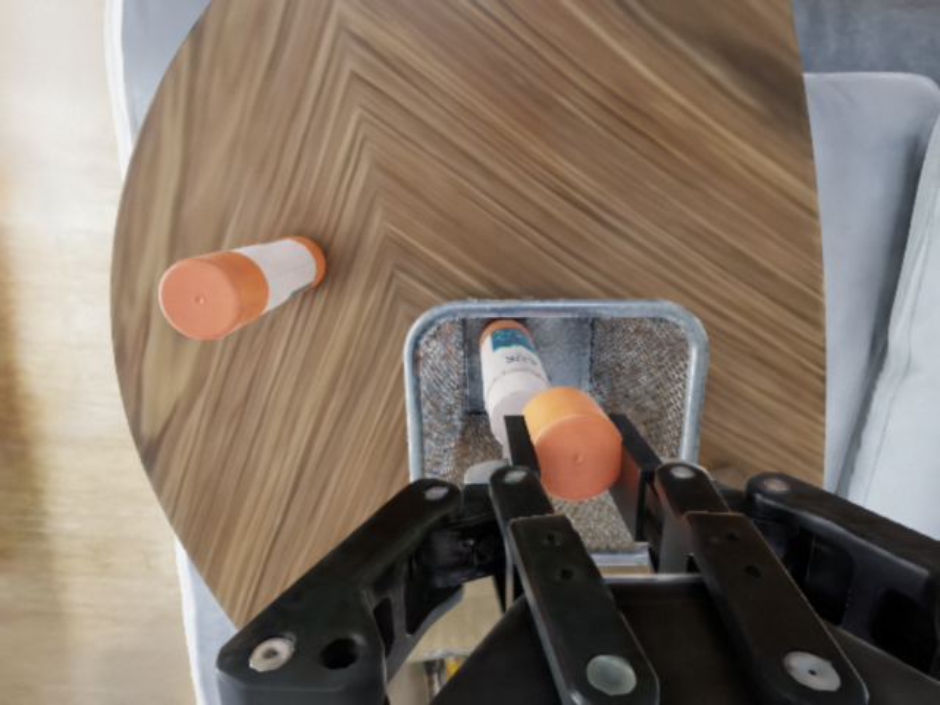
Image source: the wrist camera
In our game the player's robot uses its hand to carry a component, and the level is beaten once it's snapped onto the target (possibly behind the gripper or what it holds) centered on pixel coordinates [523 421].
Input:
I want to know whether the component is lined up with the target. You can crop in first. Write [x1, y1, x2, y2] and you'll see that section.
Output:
[410, 330, 610, 530]
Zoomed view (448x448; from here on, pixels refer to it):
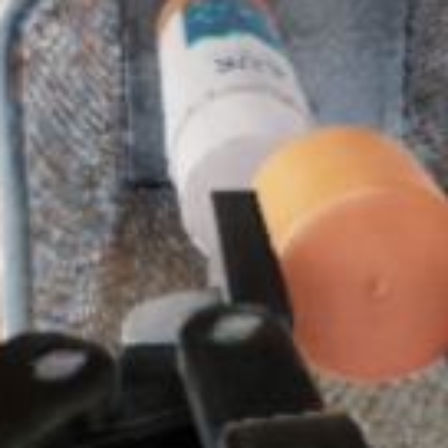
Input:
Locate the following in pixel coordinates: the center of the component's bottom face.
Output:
x=338, y=217
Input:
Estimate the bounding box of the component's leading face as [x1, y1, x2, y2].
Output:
[242, 125, 433, 305]
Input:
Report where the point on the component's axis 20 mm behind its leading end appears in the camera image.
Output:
x=368, y=273
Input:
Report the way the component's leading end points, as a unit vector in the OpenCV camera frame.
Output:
[-0.02, -0.22, 0.98]
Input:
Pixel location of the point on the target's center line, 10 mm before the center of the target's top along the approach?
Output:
x=263, y=231
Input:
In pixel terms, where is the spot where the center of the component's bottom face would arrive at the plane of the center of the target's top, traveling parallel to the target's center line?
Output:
x=322, y=176
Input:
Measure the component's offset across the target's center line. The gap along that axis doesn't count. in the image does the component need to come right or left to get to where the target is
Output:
left
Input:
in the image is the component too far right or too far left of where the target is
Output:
too far right
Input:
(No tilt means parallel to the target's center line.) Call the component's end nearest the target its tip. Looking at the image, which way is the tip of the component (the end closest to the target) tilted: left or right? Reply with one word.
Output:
left
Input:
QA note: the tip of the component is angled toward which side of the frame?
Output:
Left
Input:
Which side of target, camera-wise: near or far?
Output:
Near.
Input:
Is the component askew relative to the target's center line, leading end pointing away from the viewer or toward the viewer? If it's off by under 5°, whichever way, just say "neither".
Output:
neither
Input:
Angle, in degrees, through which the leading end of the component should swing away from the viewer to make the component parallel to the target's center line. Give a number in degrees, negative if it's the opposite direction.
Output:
-3
